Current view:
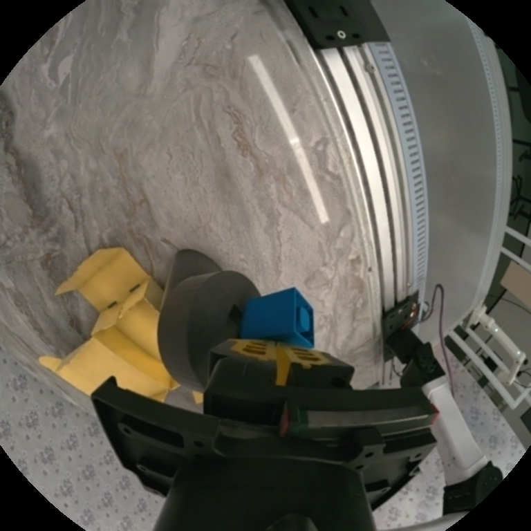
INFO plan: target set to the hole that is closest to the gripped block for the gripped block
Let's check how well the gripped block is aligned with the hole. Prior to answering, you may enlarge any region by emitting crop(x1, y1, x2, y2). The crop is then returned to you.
crop(200, 260, 350, 410)
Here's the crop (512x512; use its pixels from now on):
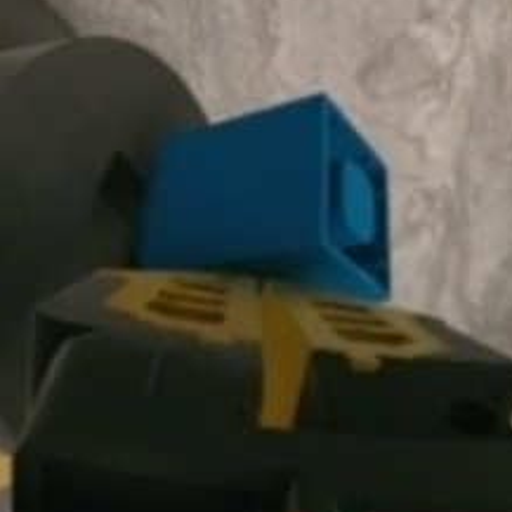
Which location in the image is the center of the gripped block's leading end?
(178, 236)
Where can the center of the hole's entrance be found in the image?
(130, 258)
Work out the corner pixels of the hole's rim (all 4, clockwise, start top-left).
(116, 146), (190, 235), (144, 363), (54, 284)
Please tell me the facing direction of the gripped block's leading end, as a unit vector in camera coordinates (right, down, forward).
[-0.84, 0.30, 0.45]
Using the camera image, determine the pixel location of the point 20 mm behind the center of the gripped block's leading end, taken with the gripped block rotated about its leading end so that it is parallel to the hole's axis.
(259, 236)
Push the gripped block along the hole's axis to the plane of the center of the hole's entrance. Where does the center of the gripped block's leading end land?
(129, 236)
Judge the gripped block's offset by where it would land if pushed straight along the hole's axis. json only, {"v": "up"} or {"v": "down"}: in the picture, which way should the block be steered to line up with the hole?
{"v": "down"}
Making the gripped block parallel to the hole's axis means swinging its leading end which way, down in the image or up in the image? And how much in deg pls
8.6 degrees up
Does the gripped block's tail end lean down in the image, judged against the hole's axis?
no
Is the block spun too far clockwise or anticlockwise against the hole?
anticlockwise
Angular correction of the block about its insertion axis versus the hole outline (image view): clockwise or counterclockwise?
clockwise
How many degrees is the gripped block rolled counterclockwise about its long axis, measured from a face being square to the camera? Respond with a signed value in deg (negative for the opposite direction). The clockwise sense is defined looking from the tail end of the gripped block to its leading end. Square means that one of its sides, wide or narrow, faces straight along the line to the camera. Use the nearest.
-29.8
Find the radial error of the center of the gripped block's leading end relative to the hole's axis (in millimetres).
5.0
